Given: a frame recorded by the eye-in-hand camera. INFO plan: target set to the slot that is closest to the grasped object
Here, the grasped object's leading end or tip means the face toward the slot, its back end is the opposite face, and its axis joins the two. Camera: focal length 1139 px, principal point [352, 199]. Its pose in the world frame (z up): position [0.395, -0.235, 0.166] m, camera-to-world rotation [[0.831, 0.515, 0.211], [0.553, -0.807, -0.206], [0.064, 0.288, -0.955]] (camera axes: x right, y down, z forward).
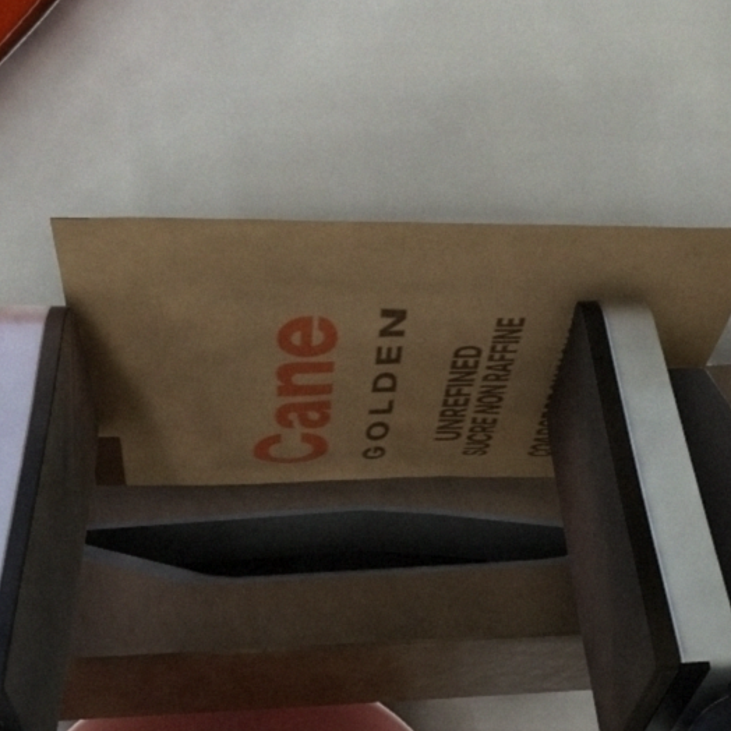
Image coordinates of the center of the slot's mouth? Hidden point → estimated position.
[370, 538]

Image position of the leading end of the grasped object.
[381, 478]

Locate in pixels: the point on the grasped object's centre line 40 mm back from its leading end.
[416, 240]

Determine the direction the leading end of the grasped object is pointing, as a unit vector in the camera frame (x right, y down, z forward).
[-0.06, 0.71, 0.71]

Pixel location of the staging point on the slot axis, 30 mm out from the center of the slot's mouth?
[387, 401]

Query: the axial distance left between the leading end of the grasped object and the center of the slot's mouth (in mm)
10.6 mm

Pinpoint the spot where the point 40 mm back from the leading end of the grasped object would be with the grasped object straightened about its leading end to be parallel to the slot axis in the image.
[409, 253]

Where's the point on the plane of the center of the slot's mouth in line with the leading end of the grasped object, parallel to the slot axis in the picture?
[375, 522]

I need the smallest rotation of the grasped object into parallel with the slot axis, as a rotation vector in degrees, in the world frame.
[2, 1, 1]

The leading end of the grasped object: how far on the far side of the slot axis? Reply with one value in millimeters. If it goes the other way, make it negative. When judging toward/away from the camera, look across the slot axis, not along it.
2.2

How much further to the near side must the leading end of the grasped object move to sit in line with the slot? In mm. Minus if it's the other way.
2.2

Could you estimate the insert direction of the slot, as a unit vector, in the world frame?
[0.47, -0.72, -0.51]

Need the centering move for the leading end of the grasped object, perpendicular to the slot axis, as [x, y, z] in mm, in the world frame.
[0.0, -1.3, 1.8]

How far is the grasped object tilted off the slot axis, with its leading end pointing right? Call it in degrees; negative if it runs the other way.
-1

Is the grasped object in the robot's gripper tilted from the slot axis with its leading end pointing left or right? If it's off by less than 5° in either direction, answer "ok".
ok

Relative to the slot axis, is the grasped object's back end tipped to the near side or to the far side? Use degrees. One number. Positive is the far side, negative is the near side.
2

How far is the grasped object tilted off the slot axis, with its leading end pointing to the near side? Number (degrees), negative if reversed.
2

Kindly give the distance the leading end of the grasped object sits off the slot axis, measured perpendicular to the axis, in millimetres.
2.2 mm
